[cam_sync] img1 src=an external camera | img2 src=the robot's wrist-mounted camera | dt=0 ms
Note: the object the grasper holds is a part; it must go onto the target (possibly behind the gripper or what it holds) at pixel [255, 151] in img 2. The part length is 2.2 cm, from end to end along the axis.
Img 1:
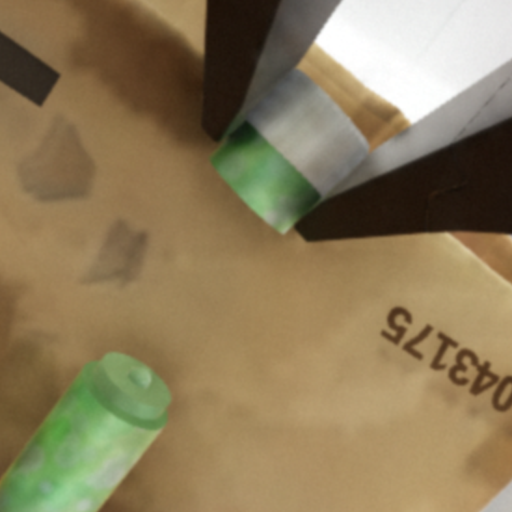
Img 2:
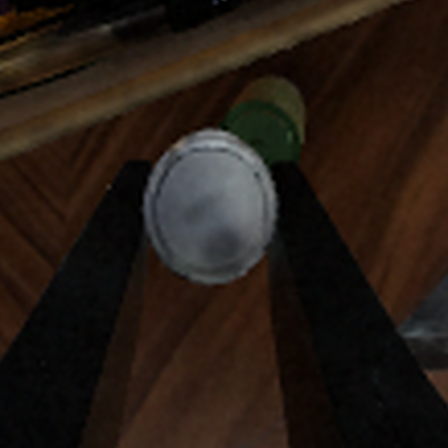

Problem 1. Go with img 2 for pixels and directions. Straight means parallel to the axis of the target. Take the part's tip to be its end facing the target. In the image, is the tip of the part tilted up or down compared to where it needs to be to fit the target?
down
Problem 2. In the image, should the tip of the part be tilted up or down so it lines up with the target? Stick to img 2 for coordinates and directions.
up
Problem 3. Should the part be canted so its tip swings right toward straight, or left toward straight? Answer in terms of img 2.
Right
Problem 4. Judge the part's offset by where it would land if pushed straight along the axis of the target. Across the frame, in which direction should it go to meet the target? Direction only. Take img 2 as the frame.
right
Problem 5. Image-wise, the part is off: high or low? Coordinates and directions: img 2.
High
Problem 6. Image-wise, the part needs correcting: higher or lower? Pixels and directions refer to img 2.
Lower
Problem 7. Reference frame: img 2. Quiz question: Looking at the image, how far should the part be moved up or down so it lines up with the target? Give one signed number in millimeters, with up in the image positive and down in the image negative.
-3 mm
